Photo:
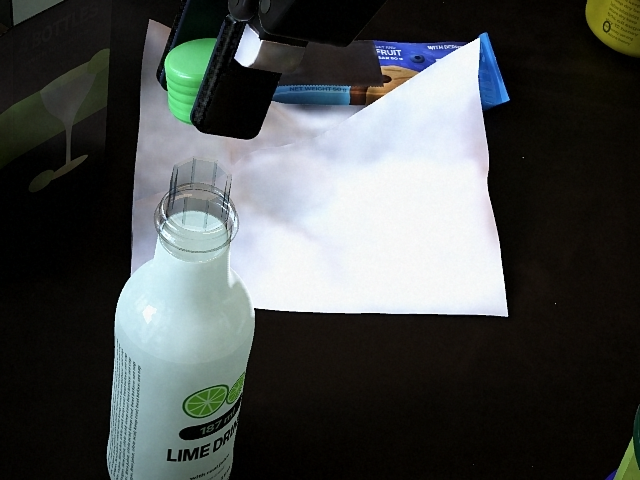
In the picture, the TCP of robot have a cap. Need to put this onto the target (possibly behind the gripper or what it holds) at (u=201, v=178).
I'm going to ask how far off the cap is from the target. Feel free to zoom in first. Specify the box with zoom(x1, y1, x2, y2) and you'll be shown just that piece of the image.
zoom(100, 0, 310, 210)
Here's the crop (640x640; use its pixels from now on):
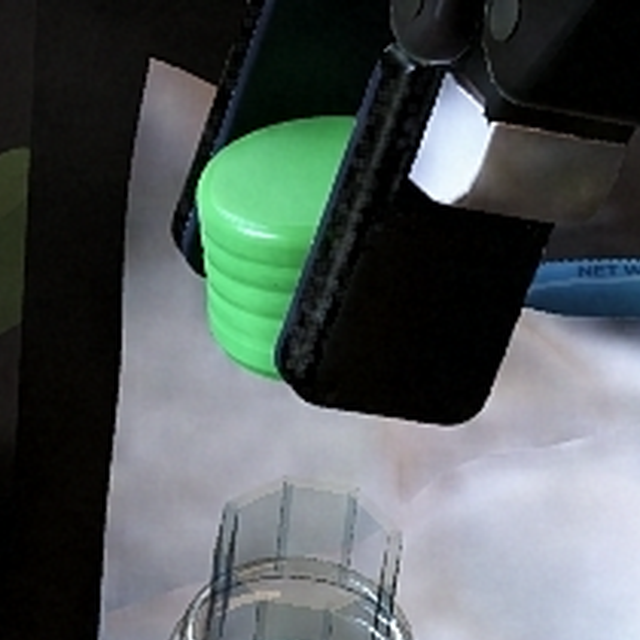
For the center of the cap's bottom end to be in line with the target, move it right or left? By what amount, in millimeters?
Left, 0.1 mm
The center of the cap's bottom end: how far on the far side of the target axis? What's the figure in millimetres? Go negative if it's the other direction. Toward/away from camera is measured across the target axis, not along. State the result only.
+5.2
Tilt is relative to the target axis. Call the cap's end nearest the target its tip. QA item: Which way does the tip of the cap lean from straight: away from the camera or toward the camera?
The tip leans 10.7° toward the camera.
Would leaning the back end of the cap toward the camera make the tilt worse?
No
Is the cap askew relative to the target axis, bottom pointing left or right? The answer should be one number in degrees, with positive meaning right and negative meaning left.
+10.4
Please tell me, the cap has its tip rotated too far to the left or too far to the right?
Too far to the right.
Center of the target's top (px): [309, 542]
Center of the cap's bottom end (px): [335, 322]
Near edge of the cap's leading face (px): [323, 388]
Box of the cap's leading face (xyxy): [211, 258, 459, 388]
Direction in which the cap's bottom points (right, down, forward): [0.05, 0.81, 0.59]
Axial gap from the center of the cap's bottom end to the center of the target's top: 26.7 mm
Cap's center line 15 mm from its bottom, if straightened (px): [348, 211]
